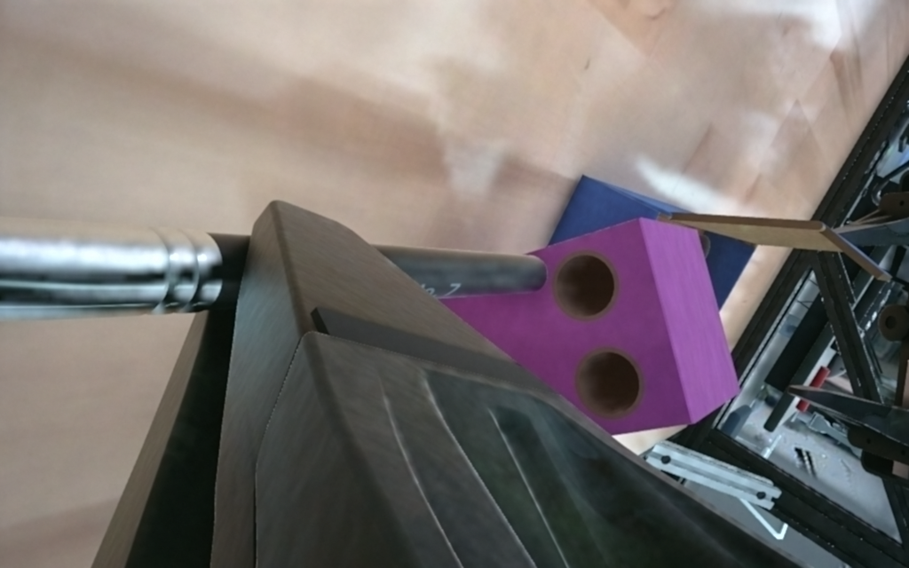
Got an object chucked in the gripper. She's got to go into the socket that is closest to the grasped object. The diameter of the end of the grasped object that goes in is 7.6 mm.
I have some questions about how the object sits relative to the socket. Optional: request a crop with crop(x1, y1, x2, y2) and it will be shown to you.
crop(440, 160, 640, 360)
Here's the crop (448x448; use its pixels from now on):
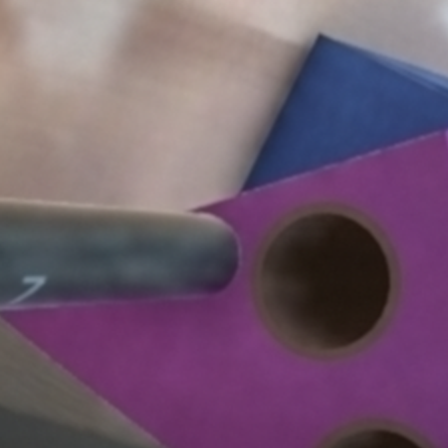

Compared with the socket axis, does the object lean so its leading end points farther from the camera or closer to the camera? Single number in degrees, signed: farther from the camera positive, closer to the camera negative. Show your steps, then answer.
Leading end at [211, 255]
30 mm back along its center line: [36, 254]
If it were straight, that would be at [25, 254]
The difference has a component of 10.5 px closer to the camera
At about 11.95 px/mm, that's 10.5 / 11.95 = 0.9 mm
Its tail end leans asin(0.9 / 30) = 2° that way, so its leading end points farther from the camera
Answer: 2

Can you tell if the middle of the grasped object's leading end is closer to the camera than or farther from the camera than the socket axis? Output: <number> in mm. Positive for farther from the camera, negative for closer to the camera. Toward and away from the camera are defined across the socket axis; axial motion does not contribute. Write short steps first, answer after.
Leading end at [211, 255], socket at [323, 281]
Gap along the axis ≈ 17.4 mm
Pushed straight in, it lands at [290, 256]
Its miss has a component of 32.8 px farther from the camera
Scale that way ≈ 9.86 px/mm
Offset = 32.8 / 9.86 = 3.3 mm
Answer: 3.3

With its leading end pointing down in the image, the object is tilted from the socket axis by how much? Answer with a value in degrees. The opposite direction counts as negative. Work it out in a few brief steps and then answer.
Leading end at [211, 255]
30 mm back along its center line: [36, 254]
If it were straight, that would be at [25, 254]
The difference has a component of 0.1 px up in the image
At about 14.06 px/mm, that's 0.1 / 14.06 = 0.0 mm
Its tail end leans asin(0.0 / 30) = 0° that way
Answer: 0

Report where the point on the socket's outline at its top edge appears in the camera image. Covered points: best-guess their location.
[323, 212]

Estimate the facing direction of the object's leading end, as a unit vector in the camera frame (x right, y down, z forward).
[0.51, -0.01, 0.86]

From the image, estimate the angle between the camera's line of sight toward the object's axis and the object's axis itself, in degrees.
24 degrees

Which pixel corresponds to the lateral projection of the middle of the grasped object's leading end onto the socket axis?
[246, 283]

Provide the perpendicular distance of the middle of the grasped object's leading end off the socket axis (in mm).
4.1 mm

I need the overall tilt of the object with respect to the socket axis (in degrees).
2 degrees
